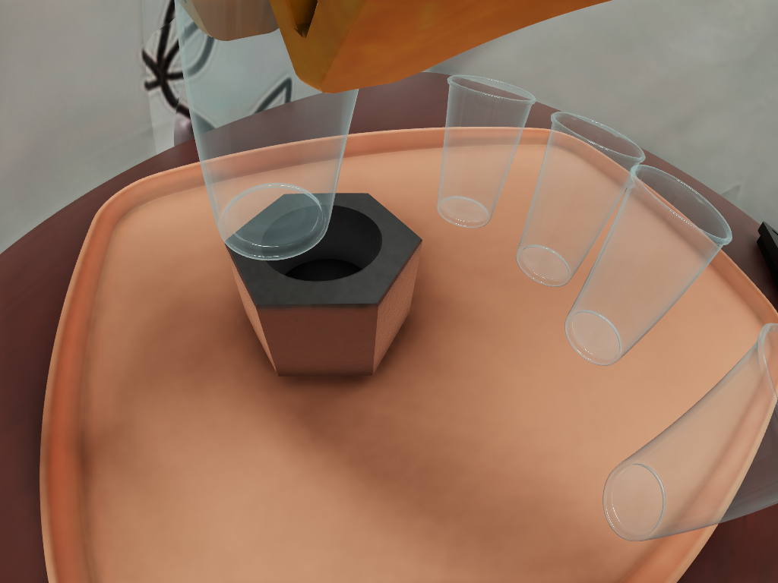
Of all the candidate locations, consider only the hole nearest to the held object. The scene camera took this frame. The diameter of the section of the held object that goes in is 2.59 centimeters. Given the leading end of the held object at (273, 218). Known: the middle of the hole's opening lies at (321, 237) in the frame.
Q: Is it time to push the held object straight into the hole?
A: Not yet. Tilt the held object's top 5.1 degrees to the left and 7.9 degrees further from the camera, pivoting on its bottom. Move the held object 10.1 mm to the right and 4.8 mm further from the camera. Then push it straight in.
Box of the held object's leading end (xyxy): [217, 184, 329, 260]
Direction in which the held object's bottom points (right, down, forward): [-0.20, 0.59, 0.78]
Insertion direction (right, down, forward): [-0.08, 0.68, 0.72]
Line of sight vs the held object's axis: 48.0 degrees
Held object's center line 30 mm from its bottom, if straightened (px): (257, 73)
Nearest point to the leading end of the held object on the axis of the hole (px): (319, 200)
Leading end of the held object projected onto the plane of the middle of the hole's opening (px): (279, 256)
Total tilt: 9.4 degrees
